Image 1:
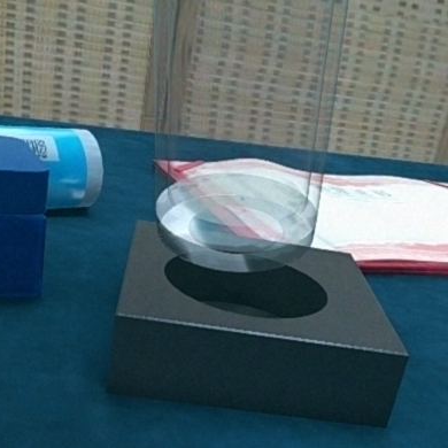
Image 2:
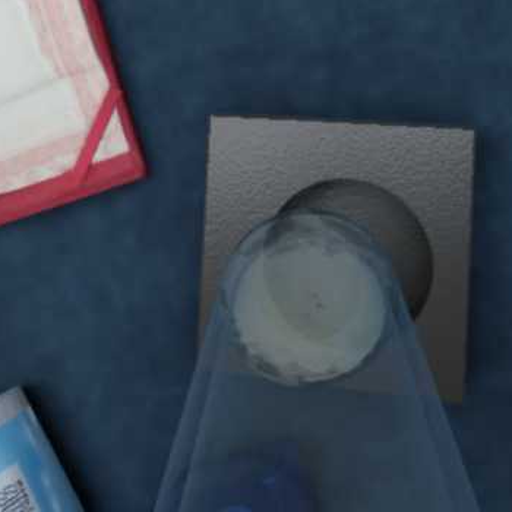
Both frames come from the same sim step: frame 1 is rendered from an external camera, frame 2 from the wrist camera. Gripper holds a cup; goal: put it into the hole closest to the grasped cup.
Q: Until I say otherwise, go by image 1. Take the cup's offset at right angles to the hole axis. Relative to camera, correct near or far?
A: Near
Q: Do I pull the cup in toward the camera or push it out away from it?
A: Pull it in toward the camera, 11 mm.
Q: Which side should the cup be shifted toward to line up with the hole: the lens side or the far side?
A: the lens side
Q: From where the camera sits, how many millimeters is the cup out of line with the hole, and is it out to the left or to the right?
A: 9 mm, to the left
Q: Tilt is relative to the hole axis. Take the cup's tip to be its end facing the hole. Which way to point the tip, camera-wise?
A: Toward the camera.
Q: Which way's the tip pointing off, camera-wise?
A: Away from the camera.
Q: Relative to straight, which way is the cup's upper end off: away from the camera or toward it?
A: Its upper end is off toward the camera.
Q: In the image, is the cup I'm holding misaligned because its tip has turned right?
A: Yes
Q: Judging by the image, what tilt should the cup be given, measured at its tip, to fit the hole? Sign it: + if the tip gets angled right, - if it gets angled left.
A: -6°
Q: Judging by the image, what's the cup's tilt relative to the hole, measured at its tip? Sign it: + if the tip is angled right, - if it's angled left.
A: 6°
